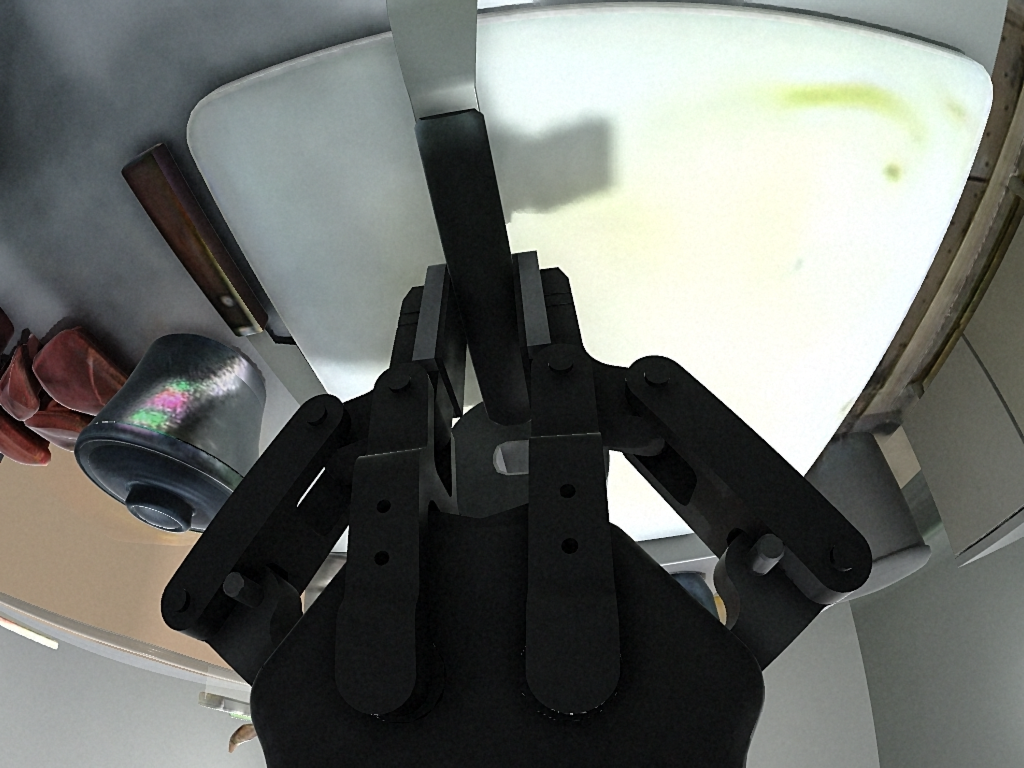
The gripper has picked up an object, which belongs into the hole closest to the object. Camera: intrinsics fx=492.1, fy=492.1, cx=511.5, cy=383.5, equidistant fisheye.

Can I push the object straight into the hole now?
Not yet. Tilt the object's tail end 4.1 degrees towards the camera, pivoting on its leading end. Move the object 8 mm towards the camera. Then slide it straight in.
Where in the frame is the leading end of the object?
x=513, y=417
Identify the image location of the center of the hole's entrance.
x=522, y=456
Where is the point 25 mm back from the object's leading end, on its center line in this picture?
x=502, y=365
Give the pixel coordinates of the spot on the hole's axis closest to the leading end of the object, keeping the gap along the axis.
x=518, y=437
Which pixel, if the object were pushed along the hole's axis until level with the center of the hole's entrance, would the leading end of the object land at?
x=518, y=437
